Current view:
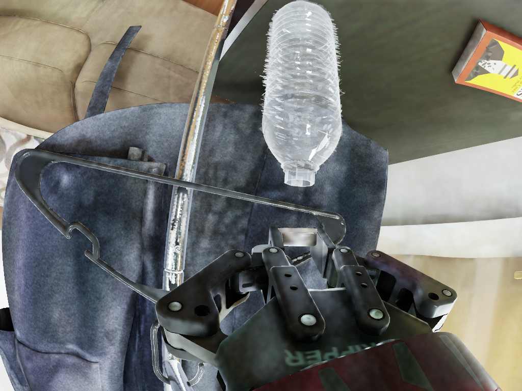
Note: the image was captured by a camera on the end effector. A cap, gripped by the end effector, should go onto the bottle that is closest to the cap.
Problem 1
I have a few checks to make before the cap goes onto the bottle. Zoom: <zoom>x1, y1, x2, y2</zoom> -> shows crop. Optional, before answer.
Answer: <zoom>230, 160, 340, 270</zoom>
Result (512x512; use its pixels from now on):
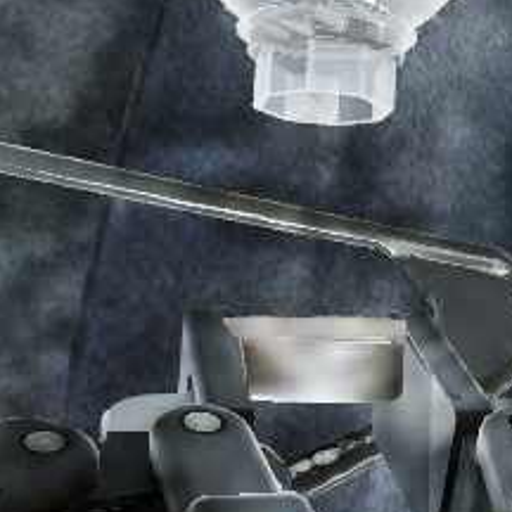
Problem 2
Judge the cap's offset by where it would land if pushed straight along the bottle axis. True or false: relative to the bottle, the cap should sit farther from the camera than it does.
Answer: True
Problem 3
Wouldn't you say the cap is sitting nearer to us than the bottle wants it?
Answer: Yes
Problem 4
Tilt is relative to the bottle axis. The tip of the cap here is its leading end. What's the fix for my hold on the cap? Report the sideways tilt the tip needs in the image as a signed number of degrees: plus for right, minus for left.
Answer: 3.5°
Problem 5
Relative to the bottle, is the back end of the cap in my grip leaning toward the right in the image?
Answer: Yes
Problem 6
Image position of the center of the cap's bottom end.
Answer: (312, 321)
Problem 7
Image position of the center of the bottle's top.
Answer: (322, 108)
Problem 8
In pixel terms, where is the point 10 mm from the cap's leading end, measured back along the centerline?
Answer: (311, 386)
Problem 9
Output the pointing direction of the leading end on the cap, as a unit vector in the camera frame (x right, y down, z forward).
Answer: [0.03, -0.98, 0.19]
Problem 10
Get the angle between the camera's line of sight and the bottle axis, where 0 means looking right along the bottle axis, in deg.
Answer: 75.7
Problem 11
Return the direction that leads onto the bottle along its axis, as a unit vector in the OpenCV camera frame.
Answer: [0.09, -0.98, 0.18]
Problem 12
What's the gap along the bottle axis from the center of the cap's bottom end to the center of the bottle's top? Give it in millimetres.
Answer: 34 mm
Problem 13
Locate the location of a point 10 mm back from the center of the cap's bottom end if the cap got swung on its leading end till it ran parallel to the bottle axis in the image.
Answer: (307, 386)
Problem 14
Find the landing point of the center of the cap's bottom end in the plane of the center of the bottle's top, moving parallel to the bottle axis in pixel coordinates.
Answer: (327, 101)
